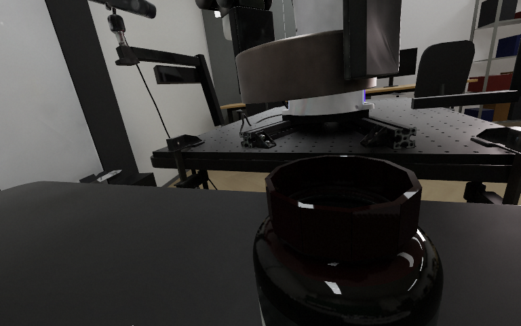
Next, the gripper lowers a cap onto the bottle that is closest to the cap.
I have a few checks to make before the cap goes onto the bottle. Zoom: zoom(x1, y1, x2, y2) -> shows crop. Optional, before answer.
zoom(190, 0, 480, 290)
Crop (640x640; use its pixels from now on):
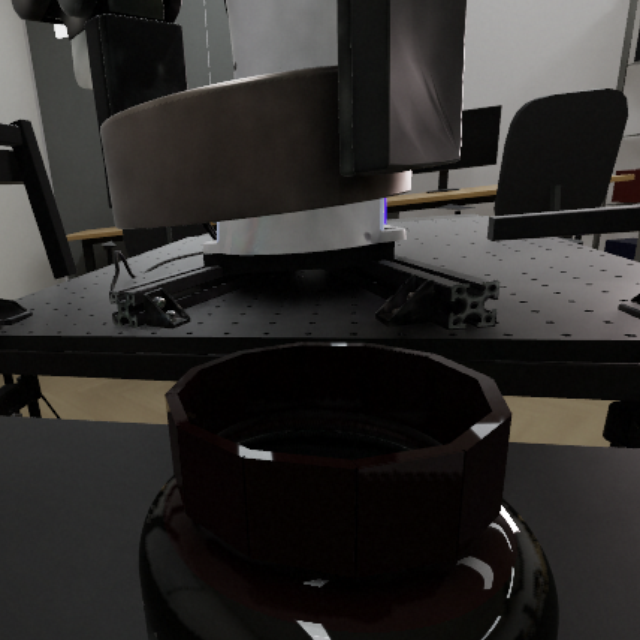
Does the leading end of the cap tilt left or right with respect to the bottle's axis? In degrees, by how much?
0.9° right
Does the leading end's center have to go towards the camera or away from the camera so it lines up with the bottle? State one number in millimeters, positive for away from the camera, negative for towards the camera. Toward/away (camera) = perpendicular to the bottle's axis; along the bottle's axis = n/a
-27
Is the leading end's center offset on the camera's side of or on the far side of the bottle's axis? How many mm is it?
27 mm to the far side
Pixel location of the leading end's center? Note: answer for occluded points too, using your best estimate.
(253, 209)
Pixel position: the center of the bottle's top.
(320, 386)
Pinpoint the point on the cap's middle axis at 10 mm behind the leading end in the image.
(250, 154)
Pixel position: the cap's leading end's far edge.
(259, 203)
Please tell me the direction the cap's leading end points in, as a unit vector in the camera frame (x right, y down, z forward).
[0.13, 0.94, 0.31]
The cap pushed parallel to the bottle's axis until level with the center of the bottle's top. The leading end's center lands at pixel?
(260, 338)
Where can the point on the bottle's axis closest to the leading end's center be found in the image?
(317, 209)
